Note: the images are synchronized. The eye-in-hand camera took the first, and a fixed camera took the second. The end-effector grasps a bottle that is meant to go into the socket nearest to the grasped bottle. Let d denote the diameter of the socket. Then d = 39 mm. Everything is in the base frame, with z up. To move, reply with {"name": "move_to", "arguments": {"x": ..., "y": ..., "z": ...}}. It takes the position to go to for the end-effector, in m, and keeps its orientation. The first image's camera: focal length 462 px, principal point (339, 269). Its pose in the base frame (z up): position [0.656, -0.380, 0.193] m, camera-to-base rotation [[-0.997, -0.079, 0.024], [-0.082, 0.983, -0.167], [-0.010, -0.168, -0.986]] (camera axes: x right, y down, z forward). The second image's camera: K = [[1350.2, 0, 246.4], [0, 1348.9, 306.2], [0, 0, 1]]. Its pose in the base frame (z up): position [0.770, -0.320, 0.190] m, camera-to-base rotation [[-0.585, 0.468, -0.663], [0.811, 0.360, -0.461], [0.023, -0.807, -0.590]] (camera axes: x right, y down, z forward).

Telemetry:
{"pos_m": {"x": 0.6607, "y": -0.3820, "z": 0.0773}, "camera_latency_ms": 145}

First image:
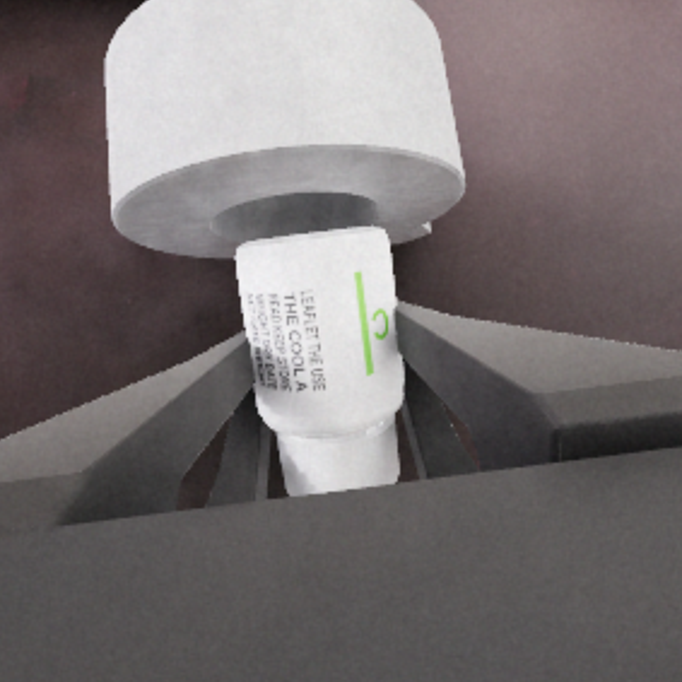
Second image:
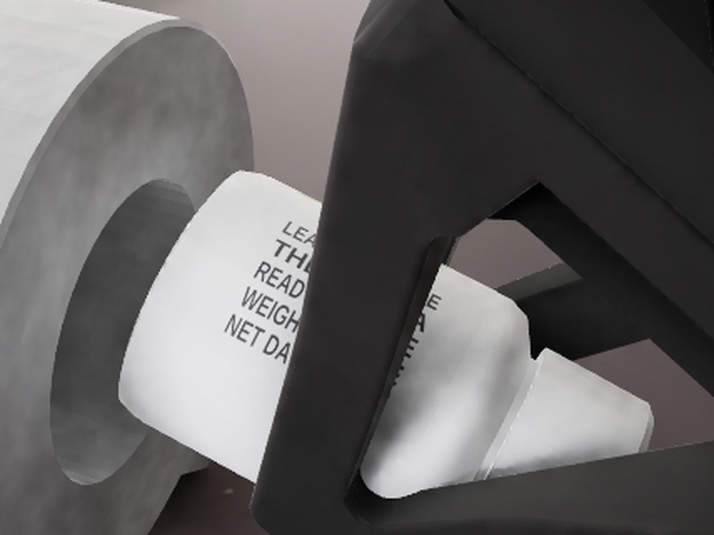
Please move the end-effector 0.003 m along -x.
{"name": "move_to", "arguments": {"x": 0.6577, "y": -0.3820, "z": 0.0773}}
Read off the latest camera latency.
145 ms
